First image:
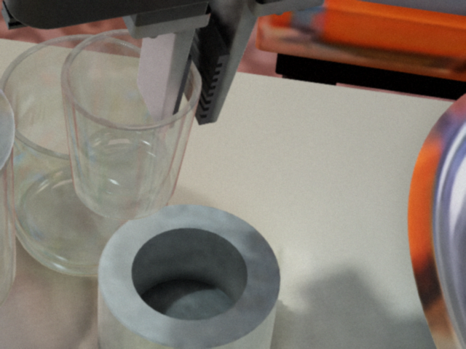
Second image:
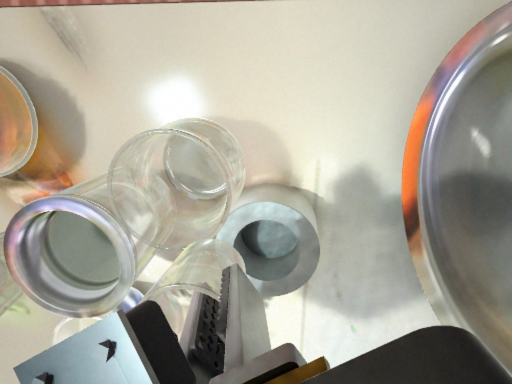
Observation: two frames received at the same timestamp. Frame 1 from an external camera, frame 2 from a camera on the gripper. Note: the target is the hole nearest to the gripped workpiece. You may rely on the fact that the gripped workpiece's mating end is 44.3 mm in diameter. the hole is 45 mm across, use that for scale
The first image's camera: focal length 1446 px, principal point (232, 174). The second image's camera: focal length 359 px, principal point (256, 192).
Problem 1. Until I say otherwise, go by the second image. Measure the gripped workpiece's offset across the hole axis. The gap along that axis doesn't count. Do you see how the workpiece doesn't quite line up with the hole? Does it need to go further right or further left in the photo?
It needs to go further right.

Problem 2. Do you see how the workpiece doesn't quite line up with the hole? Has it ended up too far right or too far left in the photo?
It's ended up too far left.

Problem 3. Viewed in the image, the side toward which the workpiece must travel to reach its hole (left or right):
Right

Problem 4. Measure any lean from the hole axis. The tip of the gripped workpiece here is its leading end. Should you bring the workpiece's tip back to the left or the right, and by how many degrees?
The right, 2°

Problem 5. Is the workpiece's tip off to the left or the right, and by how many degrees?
The left, 2°

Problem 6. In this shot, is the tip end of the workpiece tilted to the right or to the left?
It's tilted to the left.
